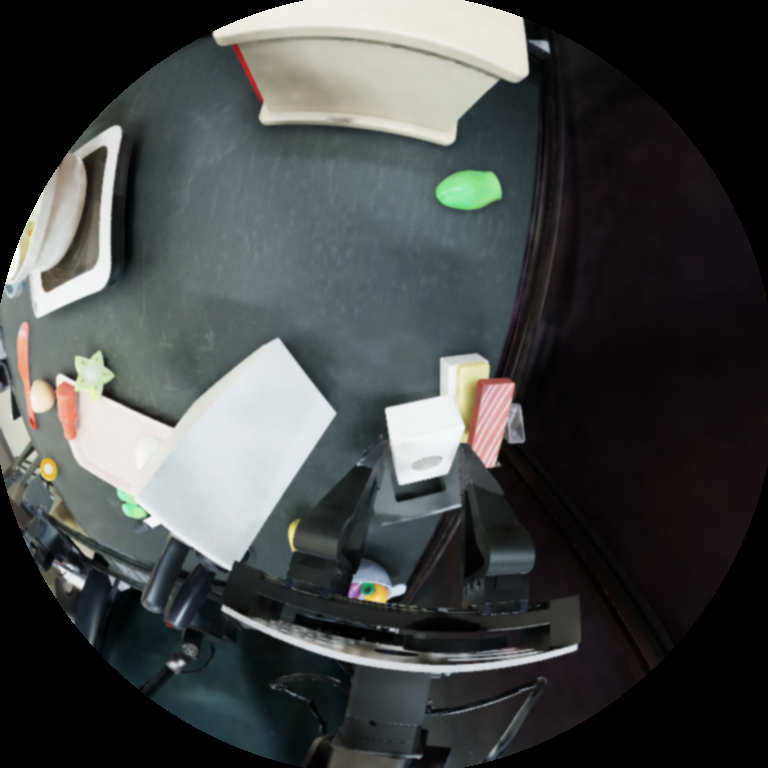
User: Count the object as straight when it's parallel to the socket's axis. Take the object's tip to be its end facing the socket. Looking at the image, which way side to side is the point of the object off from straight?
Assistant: Right

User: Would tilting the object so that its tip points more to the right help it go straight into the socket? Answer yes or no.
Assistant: no

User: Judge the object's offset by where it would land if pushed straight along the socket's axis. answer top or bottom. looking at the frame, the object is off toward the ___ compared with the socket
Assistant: top

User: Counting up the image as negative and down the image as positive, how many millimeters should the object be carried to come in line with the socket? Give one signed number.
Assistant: +10 mm

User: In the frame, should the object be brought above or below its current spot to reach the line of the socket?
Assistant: Below

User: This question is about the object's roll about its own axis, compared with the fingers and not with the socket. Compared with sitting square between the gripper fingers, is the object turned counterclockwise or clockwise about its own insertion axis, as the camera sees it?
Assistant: Counterclockwise

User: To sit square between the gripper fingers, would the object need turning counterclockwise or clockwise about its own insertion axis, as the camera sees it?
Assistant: Clockwise

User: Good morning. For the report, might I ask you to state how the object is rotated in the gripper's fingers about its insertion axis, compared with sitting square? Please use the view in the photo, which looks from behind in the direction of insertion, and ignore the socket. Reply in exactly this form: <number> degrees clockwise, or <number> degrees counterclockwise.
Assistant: 18 degrees counterclockwise

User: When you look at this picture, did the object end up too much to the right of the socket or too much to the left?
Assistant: right

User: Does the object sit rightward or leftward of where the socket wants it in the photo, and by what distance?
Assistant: Rightward, 1 mm

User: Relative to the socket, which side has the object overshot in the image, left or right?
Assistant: Right

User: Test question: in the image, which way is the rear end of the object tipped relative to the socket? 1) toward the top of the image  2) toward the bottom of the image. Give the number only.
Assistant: 1

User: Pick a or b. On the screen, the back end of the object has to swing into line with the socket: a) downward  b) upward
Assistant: a

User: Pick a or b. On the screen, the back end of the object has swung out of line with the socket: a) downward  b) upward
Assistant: b
